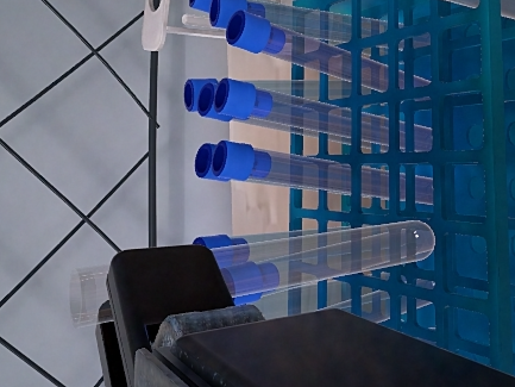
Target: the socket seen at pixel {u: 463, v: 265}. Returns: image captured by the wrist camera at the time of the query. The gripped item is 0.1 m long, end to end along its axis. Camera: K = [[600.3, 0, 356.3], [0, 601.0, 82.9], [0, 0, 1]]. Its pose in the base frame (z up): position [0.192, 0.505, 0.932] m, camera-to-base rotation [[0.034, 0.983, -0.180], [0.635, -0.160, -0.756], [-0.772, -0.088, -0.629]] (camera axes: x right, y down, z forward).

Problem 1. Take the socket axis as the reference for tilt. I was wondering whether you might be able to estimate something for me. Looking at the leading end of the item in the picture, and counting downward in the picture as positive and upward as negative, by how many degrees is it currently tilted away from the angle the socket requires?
-2.4°
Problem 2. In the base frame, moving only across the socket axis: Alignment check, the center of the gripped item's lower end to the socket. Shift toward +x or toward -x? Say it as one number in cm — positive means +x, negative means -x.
0.93
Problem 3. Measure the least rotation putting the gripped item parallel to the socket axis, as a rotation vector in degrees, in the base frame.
[-3, -3, 0]
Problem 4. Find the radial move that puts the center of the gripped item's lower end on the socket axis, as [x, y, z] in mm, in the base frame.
[9.3, 1.7, 0.0]
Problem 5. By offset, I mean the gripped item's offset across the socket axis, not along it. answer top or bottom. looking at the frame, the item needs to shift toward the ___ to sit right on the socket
bottom
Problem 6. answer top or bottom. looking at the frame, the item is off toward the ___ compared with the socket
top
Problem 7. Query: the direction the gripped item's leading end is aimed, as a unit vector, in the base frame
[-0.05, 0.05, -1.00]
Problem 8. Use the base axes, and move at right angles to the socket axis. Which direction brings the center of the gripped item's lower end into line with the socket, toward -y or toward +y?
+y
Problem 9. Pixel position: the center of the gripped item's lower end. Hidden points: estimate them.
(429, 238)
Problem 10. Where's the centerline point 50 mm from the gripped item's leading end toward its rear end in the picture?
(287, 262)
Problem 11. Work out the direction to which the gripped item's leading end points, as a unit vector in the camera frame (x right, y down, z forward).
[0.80, 0.03, 0.60]
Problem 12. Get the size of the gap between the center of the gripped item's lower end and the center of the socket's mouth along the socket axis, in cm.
1.29 cm
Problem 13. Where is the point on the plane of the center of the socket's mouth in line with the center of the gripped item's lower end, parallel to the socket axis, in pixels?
(457, 235)
